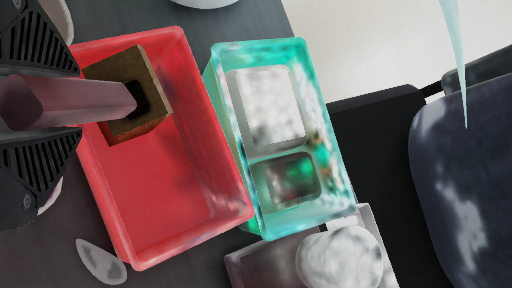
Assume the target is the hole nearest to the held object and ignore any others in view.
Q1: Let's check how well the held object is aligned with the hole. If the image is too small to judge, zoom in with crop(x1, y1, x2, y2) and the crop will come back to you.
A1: crop(70, 60, 190, 180)
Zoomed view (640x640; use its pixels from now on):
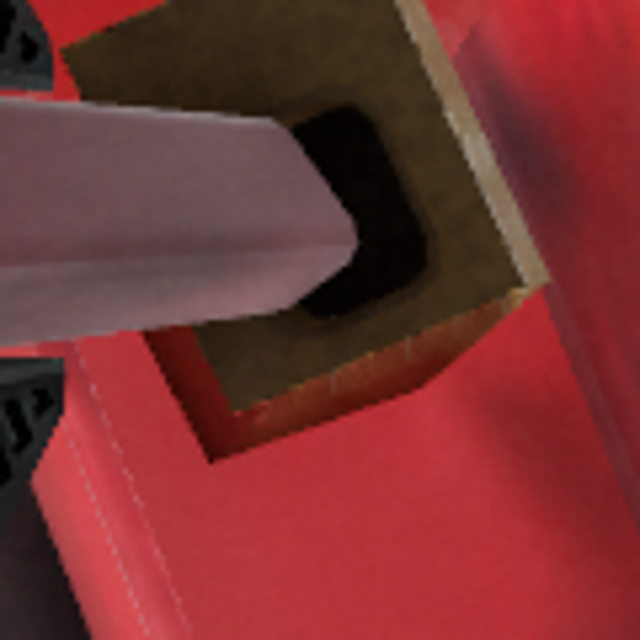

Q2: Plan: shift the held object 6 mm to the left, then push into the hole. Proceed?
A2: No. That move goes the wrong way. Tilt the held object's tail end 6 deg to the right, pivoting on its leading end. Twist it 12 deg clockwise, as seen from its tail end. Move the held object 6 mm to the right. Then slide it straight in.
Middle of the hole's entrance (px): (321, 213)
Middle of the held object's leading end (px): (266, 216)
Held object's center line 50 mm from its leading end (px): (81, 221)
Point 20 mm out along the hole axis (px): (280, 216)

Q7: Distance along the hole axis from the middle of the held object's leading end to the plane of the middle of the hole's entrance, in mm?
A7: Unclear when looking along the axis: about 0 to 23 mm. A side view would settle it.
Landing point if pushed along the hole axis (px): (272, 216)
